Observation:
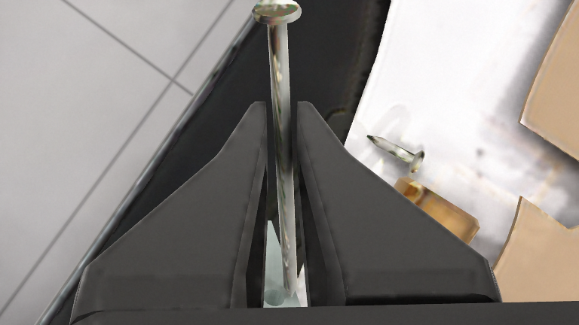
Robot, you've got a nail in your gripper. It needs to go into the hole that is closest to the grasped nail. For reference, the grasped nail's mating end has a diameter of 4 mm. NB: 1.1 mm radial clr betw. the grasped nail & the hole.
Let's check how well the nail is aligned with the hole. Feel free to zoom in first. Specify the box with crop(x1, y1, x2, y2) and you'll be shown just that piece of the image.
crop(240, 200, 350, 310)
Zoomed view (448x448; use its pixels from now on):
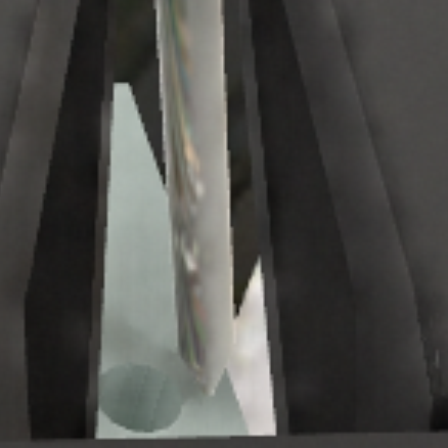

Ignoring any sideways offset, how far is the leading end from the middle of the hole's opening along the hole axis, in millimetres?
0.6 mm

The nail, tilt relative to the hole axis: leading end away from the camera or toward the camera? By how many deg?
Away, 4.0°

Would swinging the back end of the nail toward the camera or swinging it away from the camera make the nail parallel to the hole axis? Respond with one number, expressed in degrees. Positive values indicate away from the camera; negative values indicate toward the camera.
4.0

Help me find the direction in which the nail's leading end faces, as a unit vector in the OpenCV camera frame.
[0.03, 0.79, 0.62]

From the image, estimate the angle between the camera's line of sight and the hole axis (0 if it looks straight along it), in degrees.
42.3°

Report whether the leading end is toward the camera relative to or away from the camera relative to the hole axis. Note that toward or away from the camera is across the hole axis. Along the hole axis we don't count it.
Away

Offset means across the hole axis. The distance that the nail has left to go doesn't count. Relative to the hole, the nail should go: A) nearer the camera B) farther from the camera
A

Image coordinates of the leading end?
(208,392)

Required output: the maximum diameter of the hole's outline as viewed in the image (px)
89 px

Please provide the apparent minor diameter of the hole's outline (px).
66 px

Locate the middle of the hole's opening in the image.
(139,397)

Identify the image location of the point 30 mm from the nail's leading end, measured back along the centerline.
(192,74)

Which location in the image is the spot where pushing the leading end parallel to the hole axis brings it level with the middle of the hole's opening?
(206,397)

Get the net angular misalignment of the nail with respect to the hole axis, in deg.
14.1°
